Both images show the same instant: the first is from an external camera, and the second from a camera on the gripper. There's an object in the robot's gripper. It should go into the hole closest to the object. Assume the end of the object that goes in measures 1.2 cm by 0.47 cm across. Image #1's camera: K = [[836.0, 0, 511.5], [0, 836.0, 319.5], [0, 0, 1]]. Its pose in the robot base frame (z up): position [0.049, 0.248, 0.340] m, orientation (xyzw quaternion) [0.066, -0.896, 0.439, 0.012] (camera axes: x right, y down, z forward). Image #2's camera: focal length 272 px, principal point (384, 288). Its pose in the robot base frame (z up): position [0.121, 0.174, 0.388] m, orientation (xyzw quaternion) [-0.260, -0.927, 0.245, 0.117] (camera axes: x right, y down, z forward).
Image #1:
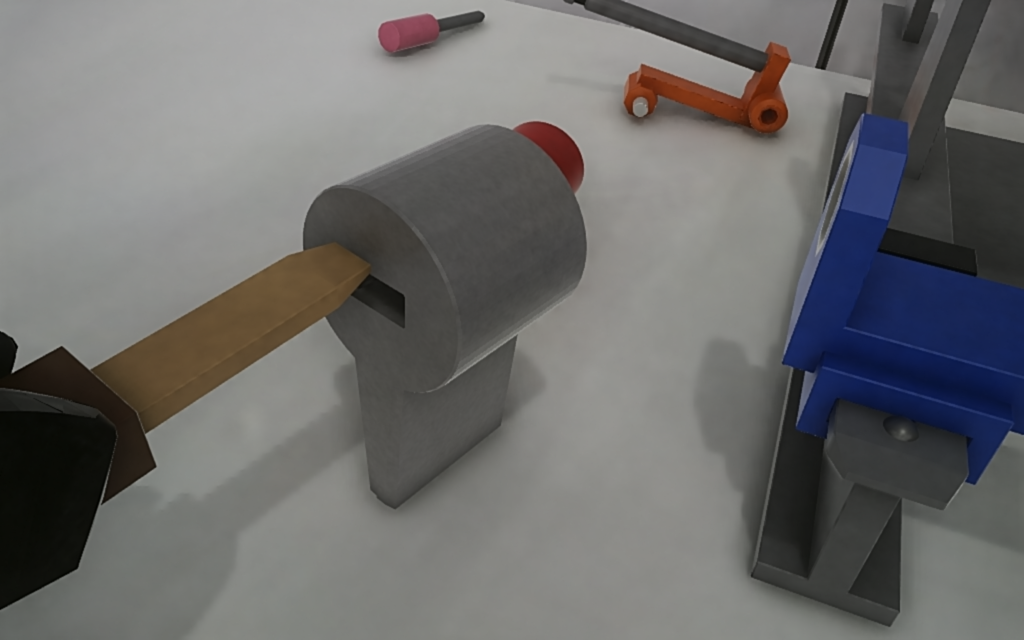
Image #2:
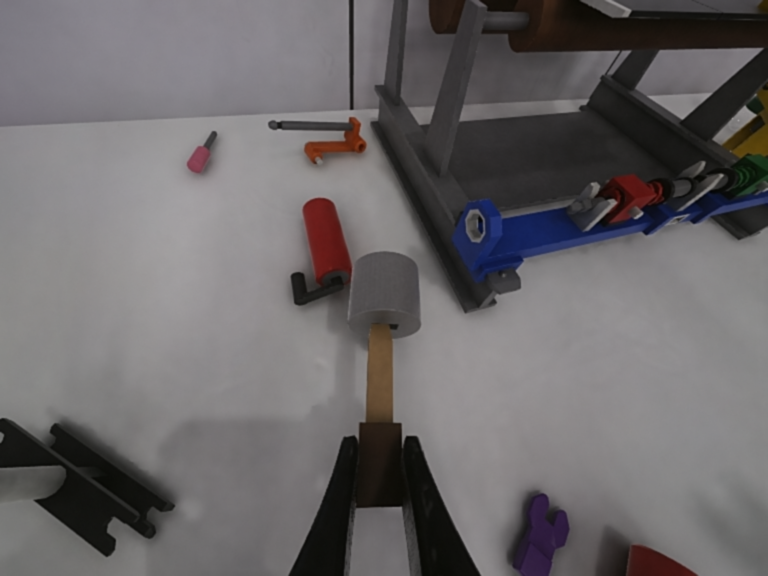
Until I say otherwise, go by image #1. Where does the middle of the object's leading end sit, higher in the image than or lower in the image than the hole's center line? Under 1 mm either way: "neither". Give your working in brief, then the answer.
Leading end at (353, 256), hole at (375, 294)
Gap along the axis ≈ 2.2 mm
Pushed straight in, it lands at (363, 251)
Its miss has a component of 43.9 px up in the image
Scale that way ≈ 5.78 px/mm
Offset = 43.9 / 5.78 = 7.6 mm
So: Higher

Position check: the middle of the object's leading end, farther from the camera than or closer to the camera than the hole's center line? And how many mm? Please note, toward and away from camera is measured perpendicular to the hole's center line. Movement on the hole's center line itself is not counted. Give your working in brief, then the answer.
Image #1: leading end at (353, 256), hole at (375, 294)
Image #2: leading end at (380, 324), hole at (384, 326)
Let g be the gap along the axis, d the offset away from image #1's camera, and s the offset downward in image #1
s ≈ -7.6 mm
In image #1 it looks 0.0 mm out along the axis: 0.84 g + 0.54 d + 0.02 s = 0.0
In image #2 it looks -2.2 mm across the axis (right is positive): -0.79 d + 0.62 s = -2.2
Solving: g = 2.2 mm, d = -3.2 mm
So: 3.2 mm closer

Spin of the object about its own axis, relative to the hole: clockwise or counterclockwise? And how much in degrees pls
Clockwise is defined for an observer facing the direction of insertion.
3° clockwise

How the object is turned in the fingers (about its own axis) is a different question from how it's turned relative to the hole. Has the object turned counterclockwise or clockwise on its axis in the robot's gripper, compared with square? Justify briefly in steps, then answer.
Across its leading end, its midline runs from (334, 244) to (373, 268)
Square in the fingers, that would run from (335, 246) to (372, 266)
So it's rolled about 6° clockwise
So: Clockwise

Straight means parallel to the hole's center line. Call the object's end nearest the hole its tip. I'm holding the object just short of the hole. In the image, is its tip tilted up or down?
Up

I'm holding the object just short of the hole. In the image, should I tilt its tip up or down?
Down

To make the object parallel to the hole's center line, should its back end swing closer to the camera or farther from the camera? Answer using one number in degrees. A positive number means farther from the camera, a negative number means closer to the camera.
-3

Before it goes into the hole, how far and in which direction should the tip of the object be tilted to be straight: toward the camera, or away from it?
3° away from the camera

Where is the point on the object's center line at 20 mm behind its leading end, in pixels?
(258, 314)

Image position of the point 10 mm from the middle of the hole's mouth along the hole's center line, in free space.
(331, 319)

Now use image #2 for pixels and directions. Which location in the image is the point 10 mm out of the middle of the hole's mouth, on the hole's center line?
(384, 344)

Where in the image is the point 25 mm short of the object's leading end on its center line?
(379, 374)

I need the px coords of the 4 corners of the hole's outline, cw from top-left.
(371, 323), (398, 324), (397, 329), (370, 328)

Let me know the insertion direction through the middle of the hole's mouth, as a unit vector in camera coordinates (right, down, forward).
[0.01, -0.86, 0.52]

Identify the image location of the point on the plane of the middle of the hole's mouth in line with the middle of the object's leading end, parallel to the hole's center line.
(380, 320)

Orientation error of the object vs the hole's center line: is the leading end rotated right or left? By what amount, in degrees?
0°
